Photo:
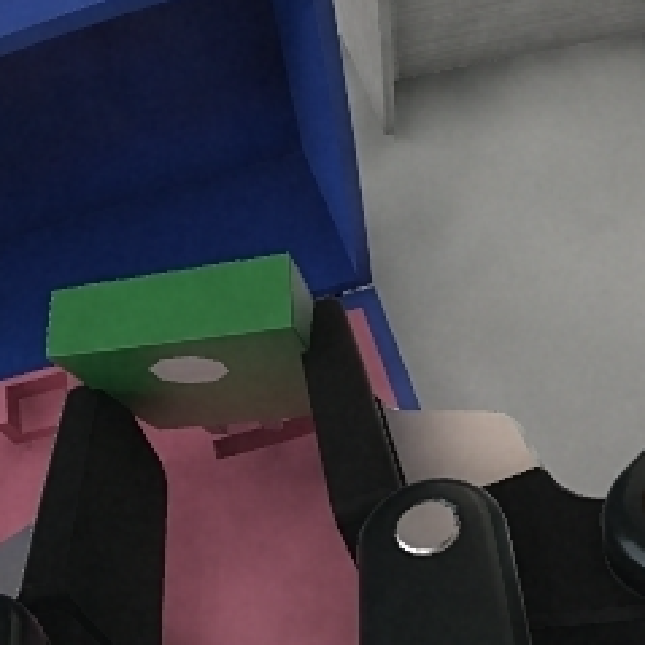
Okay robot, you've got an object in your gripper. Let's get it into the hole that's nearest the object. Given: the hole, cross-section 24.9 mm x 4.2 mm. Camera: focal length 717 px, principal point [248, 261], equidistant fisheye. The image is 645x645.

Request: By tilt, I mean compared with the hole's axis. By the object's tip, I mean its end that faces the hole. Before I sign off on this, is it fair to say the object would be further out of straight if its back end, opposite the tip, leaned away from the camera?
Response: No
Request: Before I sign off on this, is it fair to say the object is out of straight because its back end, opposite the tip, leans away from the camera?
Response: No
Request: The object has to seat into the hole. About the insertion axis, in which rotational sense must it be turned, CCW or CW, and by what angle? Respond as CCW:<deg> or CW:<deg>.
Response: CCW:13
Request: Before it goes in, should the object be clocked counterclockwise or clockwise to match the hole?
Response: counterclockwise
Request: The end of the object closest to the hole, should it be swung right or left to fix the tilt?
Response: It should be swung left.
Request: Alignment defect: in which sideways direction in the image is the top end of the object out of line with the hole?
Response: Left
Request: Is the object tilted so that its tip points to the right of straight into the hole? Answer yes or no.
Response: yes
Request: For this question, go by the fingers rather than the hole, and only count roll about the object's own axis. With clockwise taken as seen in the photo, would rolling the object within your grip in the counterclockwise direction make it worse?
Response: No
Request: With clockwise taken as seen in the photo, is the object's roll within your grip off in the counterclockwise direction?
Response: No
